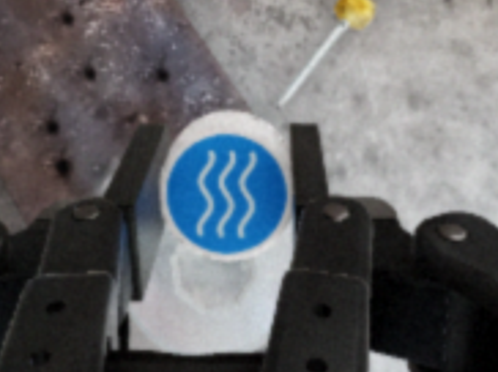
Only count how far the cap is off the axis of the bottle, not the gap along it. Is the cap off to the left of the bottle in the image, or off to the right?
It's off to the right.
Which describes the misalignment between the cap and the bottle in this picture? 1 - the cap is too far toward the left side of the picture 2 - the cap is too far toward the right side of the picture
2
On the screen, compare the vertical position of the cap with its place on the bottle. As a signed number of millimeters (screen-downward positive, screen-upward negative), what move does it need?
+23.2 mm
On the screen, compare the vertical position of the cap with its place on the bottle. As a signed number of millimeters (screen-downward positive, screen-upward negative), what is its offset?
-23.2 mm
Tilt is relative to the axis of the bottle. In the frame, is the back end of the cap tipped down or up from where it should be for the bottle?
down
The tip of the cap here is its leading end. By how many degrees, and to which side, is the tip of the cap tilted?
5° to the right
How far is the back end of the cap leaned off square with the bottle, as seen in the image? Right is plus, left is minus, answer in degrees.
-5°
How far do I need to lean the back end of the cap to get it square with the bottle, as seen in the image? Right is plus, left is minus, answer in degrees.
5°
